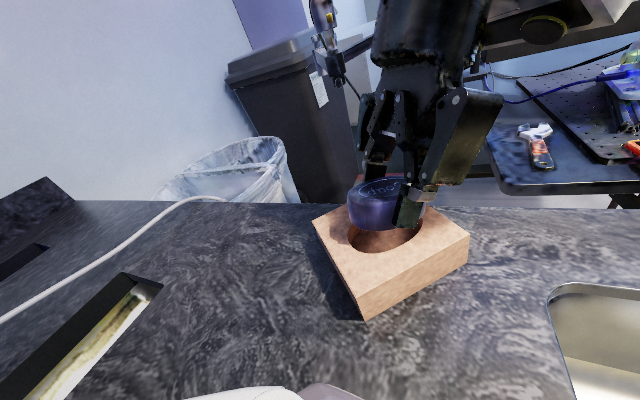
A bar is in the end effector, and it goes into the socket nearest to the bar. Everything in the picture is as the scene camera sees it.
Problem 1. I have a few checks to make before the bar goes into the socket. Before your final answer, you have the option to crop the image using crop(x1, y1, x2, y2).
crop(310, 140, 470, 300)
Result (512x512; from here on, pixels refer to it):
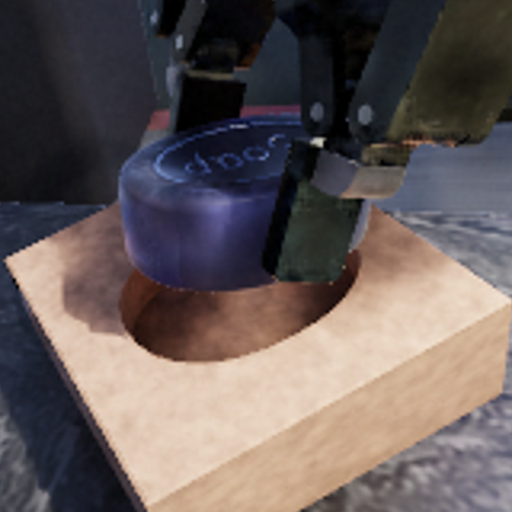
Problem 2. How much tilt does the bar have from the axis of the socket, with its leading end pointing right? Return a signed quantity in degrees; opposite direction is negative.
-7.8
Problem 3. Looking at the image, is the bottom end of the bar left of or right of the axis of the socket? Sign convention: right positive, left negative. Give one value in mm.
4.8
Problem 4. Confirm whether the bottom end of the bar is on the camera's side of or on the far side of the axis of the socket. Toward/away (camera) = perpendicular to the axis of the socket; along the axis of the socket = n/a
far side
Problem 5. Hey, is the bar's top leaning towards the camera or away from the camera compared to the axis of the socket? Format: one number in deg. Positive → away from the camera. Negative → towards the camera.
11.9
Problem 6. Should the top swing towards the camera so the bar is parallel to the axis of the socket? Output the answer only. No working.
yes
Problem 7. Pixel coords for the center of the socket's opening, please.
(236, 277)
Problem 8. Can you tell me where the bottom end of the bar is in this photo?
(244, 238)
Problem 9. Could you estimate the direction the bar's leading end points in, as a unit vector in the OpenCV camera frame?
[0.14, 0.89, 0.44]
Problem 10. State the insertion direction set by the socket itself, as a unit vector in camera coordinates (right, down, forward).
[0.29, 0.76, 0.58]
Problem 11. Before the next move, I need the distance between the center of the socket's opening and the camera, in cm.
24.4 cm
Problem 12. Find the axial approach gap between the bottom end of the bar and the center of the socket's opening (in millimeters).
13.5 mm
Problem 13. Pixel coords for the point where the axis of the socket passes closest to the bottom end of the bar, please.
(229, 246)
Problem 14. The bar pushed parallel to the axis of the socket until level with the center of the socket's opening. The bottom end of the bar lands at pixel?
(250, 269)
